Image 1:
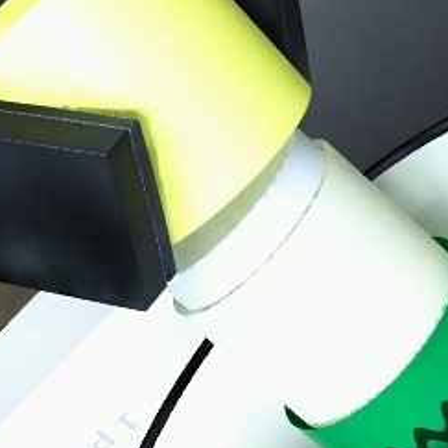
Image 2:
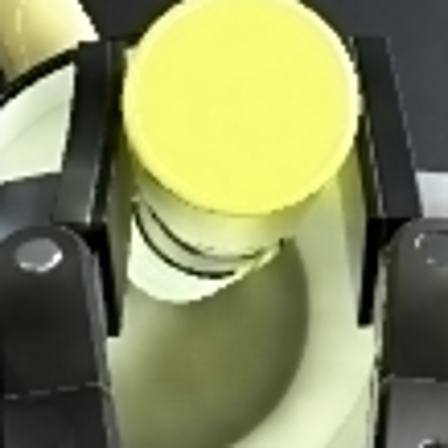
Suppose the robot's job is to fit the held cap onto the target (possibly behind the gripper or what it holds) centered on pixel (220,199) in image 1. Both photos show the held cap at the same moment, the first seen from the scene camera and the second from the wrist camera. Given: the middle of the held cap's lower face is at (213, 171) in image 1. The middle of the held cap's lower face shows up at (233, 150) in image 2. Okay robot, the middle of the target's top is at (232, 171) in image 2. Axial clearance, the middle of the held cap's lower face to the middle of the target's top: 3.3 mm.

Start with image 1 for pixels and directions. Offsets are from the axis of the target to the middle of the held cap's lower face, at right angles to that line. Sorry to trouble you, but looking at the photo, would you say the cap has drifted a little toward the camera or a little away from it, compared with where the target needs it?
toward

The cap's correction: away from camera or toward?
Away from the camera.

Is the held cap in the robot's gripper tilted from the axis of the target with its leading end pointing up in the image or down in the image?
Down

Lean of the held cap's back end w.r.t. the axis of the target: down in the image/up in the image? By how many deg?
6° up

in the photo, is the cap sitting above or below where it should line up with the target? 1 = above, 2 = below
1

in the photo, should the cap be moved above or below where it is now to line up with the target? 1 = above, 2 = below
2

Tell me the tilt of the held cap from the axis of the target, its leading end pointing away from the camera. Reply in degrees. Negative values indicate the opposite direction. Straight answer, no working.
-1

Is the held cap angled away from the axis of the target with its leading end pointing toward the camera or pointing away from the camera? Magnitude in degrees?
1° toward
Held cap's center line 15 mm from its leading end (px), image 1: (127, 78)
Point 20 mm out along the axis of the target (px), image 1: (94, 89)
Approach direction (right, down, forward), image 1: [0.73, 0.64, 0.25]
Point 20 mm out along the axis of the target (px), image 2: (251, 148)
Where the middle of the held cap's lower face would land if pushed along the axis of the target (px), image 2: (230, 154)
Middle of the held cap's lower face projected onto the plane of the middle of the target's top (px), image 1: (233, 189)
